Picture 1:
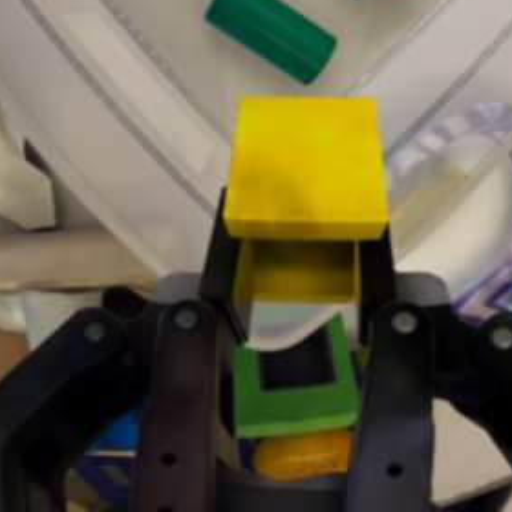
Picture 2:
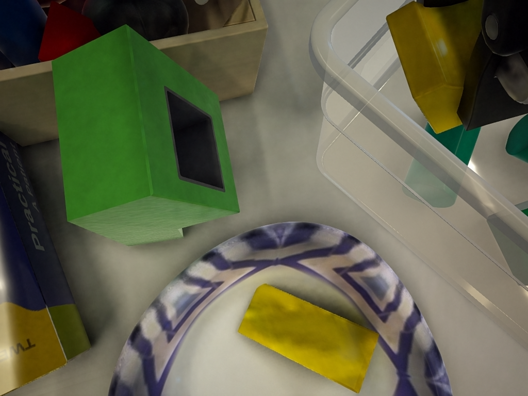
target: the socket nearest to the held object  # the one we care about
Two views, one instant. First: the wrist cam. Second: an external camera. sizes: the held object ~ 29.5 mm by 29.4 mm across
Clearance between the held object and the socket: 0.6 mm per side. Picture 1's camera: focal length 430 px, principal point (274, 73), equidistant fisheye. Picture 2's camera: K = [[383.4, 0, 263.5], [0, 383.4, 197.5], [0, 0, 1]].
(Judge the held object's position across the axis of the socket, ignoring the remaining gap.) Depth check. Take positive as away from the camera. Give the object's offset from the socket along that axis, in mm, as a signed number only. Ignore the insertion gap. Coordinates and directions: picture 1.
+4.4
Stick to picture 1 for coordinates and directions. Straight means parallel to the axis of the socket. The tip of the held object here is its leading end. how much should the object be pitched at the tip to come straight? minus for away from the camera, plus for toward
+13°
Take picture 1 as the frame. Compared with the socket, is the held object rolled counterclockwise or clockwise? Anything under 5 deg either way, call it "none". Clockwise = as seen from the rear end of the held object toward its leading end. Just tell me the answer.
Clockwise
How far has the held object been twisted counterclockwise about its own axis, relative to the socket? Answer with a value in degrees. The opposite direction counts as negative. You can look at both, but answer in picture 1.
-9
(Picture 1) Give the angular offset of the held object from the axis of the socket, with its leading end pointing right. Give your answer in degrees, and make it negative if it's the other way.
0
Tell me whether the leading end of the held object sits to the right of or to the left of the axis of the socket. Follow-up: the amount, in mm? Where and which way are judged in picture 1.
Right, 0.3 mm
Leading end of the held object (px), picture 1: (303, 258)
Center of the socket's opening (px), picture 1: (295, 354)
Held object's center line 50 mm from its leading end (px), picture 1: (306, 174)
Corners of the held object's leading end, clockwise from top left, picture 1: (258, 214), (349, 216), (351, 304), (251, 301)
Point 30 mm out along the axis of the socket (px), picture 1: (297, 329)
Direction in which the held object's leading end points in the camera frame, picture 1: [0.04, 0.71, 0.71]
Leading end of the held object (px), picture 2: (411, 78)
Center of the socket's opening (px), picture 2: (197, 143)
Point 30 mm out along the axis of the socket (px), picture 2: (272, 117)
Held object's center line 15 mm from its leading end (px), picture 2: (462, 54)
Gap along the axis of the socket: 75.4 mm
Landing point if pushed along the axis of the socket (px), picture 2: (203, 149)
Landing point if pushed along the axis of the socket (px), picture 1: (296, 346)
